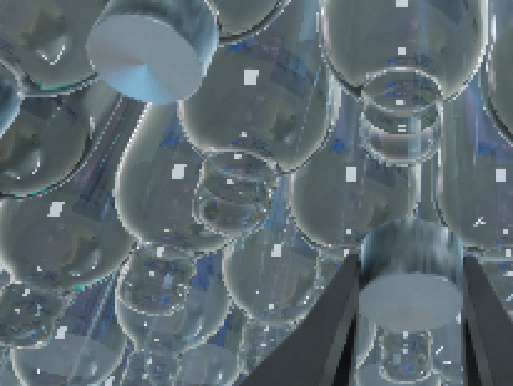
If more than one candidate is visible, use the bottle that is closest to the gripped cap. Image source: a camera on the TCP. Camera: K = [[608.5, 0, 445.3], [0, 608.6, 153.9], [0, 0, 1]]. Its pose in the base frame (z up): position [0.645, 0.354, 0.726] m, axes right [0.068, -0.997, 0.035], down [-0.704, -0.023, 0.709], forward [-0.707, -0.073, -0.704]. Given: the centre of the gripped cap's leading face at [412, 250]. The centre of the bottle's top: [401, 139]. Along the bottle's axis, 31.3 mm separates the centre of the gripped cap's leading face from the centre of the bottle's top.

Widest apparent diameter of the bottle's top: 82 px
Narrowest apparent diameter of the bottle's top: 59 px
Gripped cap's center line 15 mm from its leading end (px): [411, 298]
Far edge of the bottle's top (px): [400, 167]
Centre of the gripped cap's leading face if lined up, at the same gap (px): [399, 222]
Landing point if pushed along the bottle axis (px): [412, 168]
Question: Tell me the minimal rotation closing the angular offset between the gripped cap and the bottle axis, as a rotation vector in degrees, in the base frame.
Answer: [1, 0, 0]
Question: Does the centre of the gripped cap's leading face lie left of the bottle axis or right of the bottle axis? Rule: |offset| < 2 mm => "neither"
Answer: Right
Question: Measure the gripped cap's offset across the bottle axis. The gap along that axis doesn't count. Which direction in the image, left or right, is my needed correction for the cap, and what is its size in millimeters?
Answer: Left, 3.6 mm
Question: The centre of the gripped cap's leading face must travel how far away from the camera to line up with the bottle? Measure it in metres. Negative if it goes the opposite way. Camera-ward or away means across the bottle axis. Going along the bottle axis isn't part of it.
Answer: -0.0126
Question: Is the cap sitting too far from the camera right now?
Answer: Yes
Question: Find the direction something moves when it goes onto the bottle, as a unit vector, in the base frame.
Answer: [0.00, 0.00, -1.00]
